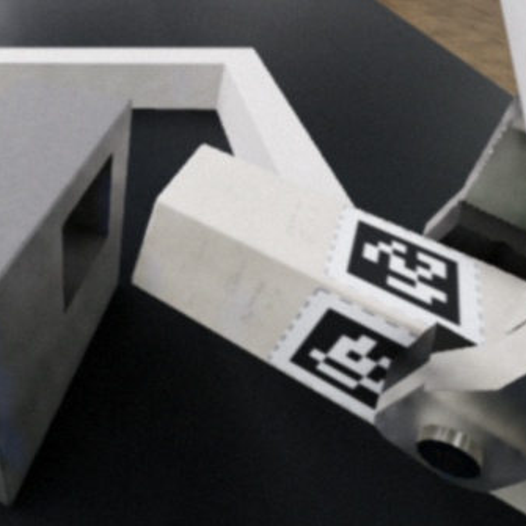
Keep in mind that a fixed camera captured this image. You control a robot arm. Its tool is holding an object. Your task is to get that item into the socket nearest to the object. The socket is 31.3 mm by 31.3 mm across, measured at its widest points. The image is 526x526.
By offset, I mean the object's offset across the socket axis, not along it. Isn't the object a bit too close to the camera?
No
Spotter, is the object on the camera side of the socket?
No
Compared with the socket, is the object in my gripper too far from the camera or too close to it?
It's too far from the camera.
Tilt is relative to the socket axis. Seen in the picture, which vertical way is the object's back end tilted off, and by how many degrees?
Down, 11°
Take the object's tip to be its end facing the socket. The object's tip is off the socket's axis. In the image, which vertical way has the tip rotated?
Up
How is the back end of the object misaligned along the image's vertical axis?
Tilted down
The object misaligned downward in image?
No
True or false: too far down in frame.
False
